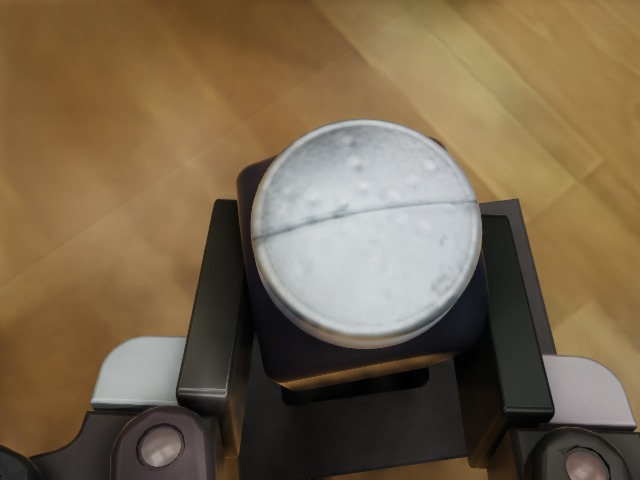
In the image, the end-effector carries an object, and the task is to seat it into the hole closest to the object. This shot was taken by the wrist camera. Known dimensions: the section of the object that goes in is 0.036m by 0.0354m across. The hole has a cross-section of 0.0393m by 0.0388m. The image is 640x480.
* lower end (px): (347, 305)
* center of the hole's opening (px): (343, 320)
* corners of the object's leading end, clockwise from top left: (263, 247), (403, 223), (435, 365), (286, 393)
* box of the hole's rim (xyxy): [260, 240, 431, 407]
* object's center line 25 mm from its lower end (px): (354, 284)
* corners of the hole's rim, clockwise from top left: (260, 258), (404, 240), (431, 385), (276, 407)
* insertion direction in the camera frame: [0.00, 0.29, 0.96]
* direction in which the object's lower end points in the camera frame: [-0.02, 0.27, 0.96]

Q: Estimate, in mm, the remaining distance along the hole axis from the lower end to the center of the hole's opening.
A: Can't tell exactly when looking along the axis: about 2 to 18 mm. A side view would help.
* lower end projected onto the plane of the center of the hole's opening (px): (345, 314)
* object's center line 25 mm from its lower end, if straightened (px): (352, 282)
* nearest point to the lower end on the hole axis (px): (345, 311)

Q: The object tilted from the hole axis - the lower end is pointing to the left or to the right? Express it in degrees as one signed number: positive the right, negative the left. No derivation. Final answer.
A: -1

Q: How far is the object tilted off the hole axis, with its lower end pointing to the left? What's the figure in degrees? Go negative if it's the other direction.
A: 1

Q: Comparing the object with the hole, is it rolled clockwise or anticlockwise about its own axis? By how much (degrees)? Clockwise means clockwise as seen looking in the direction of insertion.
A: anticlockwise, 3°

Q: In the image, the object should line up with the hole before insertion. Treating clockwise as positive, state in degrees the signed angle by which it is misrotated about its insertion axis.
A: -3°

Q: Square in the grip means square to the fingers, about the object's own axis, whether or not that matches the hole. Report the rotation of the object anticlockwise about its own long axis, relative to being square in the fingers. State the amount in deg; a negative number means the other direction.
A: 13

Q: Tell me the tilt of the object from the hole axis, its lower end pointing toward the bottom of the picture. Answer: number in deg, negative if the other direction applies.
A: -1

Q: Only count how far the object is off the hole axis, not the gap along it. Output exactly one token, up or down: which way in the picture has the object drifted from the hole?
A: up

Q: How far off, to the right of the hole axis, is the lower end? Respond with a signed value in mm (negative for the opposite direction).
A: 1
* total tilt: 2°
